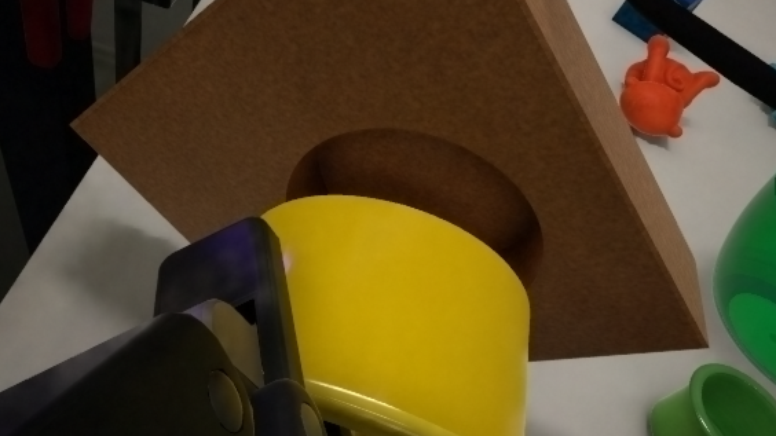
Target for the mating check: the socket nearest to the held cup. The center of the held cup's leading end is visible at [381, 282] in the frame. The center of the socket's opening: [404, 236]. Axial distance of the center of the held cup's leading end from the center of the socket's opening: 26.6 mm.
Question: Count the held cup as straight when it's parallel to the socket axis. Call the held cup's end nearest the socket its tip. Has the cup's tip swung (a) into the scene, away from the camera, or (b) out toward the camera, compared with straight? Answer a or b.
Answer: b
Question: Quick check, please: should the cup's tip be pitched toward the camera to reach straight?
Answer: No
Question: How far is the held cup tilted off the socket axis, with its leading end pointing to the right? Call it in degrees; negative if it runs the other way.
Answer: -4
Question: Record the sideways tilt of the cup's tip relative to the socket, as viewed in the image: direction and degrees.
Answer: Left, 4°
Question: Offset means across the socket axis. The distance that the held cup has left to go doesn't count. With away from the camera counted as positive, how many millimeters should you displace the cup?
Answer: 10.6 mm
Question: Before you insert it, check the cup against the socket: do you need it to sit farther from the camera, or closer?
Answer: Farther
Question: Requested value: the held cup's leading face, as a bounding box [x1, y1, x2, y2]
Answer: [255, 190, 526, 349]
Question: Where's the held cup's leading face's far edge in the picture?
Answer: [362, 335]
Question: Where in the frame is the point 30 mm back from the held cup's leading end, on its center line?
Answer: [348, 398]
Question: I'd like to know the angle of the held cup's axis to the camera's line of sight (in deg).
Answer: 60 deg
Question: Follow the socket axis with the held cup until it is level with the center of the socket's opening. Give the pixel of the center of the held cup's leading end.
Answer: [408, 211]
